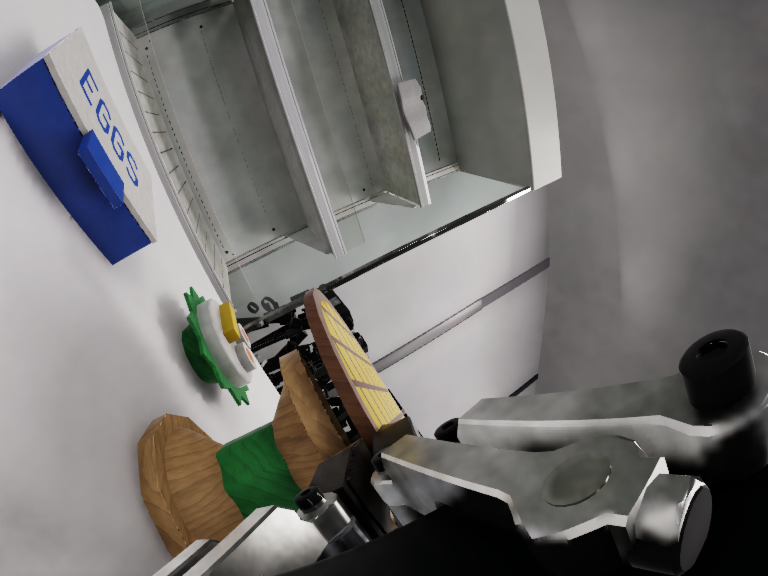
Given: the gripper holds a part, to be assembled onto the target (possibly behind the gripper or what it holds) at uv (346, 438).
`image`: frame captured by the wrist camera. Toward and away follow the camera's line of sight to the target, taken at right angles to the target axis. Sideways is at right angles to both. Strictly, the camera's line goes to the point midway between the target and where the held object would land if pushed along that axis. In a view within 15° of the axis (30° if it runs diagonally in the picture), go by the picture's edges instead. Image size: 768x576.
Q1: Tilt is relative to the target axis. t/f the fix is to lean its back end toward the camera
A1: false
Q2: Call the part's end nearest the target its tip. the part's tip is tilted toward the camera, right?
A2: no
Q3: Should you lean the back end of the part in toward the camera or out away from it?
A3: away
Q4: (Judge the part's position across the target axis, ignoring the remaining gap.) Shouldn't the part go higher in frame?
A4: Yes
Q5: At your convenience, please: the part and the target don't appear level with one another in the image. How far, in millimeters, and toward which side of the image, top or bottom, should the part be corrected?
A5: Toward the top, 4 mm
